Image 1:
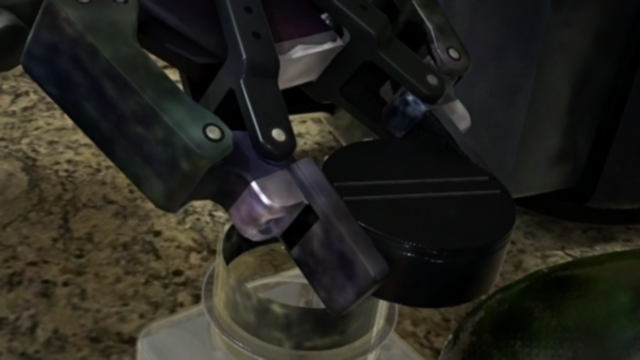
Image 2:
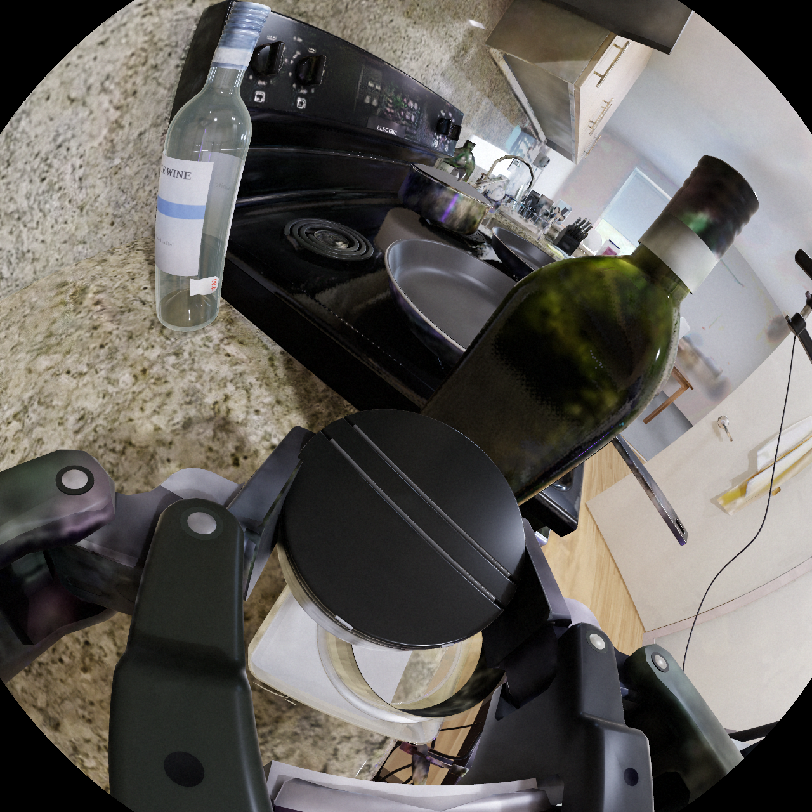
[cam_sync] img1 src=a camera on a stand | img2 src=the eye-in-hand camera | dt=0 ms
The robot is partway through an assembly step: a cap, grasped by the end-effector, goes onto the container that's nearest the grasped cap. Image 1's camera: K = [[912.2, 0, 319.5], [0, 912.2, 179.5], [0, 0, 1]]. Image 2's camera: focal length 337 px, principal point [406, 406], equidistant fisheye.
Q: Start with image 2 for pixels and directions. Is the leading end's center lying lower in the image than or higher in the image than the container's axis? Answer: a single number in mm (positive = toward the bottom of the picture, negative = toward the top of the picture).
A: -26.8

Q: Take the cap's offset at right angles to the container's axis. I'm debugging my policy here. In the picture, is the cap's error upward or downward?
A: Upward

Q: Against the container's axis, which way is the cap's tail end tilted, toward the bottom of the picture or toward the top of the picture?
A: Up

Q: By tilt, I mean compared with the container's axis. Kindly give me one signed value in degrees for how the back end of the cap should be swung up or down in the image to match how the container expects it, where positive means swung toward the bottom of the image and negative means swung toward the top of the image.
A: +2°

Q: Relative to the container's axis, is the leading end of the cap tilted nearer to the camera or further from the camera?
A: Further

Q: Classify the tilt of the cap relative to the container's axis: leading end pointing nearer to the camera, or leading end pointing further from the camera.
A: Further

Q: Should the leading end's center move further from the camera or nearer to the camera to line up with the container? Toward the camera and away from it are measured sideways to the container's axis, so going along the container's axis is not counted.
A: Further

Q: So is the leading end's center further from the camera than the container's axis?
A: No
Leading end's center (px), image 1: [403, 246]
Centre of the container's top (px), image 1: [307, 250]
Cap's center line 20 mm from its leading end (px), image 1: [419, 187]
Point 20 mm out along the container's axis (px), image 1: [316, 193]
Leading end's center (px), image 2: [389, 542]
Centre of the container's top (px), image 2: [442, 630]
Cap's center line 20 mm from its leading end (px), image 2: [421, 511]
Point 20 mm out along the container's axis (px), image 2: [490, 621]
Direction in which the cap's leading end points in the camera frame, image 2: [-0.37, 0.63, 0.68]
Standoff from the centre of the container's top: 2.8 mm
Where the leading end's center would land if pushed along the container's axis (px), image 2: [385, 544]
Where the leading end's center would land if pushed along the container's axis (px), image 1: [401, 253]

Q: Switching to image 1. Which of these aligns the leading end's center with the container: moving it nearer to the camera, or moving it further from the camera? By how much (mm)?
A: Nearer, 6.9 mm

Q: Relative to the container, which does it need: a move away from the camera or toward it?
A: toward
